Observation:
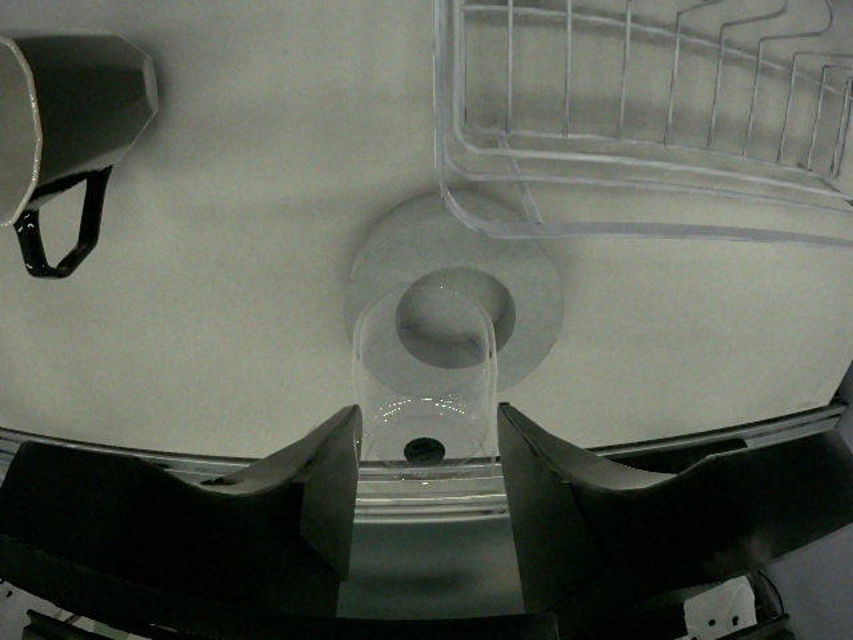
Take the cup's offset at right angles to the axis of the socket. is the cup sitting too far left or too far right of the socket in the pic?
too far left
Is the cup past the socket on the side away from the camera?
No
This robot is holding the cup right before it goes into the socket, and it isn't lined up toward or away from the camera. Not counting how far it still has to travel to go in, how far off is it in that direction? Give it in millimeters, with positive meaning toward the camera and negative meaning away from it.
+12.8 mm
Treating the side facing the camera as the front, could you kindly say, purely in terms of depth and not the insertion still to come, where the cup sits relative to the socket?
In front of it
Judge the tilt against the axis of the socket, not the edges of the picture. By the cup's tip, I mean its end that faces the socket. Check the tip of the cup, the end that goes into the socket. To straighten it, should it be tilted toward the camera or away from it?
Toward the camera
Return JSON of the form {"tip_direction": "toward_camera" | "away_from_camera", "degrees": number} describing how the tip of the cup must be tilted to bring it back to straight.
{"tip_direction": "toward_camera", "degrees": 4.0}
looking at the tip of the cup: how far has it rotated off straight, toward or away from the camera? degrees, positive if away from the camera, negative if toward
+4.0°
